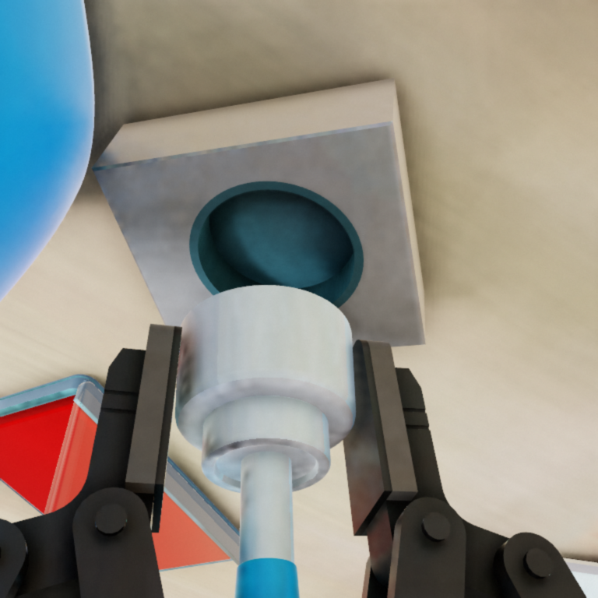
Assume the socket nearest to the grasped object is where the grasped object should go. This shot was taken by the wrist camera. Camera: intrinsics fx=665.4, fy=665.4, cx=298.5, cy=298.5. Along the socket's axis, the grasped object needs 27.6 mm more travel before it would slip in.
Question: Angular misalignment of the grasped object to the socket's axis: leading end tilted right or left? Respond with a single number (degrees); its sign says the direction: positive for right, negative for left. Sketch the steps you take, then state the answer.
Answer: Leading end at (265, 340)
50 mm back along its center line: (268, 558)
If it were straight, that would be at (220, 535)
The difference has a component of 54.2 px right
At about 5.53 px/mm, that's 54.2 / 5.53 = 9.8 mm
Its back end leans asin(9.8 / 50) = 11° that way, so its leading end points left
Answer: -11
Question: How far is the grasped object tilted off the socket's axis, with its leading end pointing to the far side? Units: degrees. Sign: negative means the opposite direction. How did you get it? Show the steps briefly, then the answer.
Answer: If it were straight, the grasped object would be seen about 45° from end-on
It's seen about 54° from end-on
Its back end leans 54 - 45 = 9° to the far side, so its leading end points to the near side
Answer: -9
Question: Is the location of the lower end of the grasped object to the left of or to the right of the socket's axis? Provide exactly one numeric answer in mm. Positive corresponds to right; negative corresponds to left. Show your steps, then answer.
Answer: Leading end at (265, 340), socket at (275, 258)
Gap along the axis ≈ 27.6 mm
Pushed straight in, it lands at (282, 268)
Its miss has a component of 9.0 px right
Scale that way ≈ 3.8 px/mm
Offset = 9.0 / 3.8 = 2.4 mm
Answer: 2.4
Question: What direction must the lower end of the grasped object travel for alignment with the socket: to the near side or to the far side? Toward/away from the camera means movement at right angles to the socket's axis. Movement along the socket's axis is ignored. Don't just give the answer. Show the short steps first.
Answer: Leading end at (265, 340), socket at (275, 258)
Gap along the axis ≈ 27.6 mm
Pushed straight in, it lands at (282, 268)
Its miss has a component of 7.9 px to the far side
Scale that way ≈ 2.99 px/mm
Offset = 7.9 / 2.99 = 2.6 mm
Answer: Near side
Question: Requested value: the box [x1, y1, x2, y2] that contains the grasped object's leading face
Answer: [178, 283, 350, 386]
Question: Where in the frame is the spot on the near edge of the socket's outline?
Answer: (291, 192)
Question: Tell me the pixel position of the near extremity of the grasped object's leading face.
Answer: (282, 284)
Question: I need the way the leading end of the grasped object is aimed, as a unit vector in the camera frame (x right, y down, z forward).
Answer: [-0.04, -0.77, 0.64]
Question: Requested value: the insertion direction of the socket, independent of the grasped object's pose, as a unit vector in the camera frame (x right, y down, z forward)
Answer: [0.12, -0.64, 0.76]
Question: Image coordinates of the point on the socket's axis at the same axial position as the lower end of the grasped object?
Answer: (257, 329)
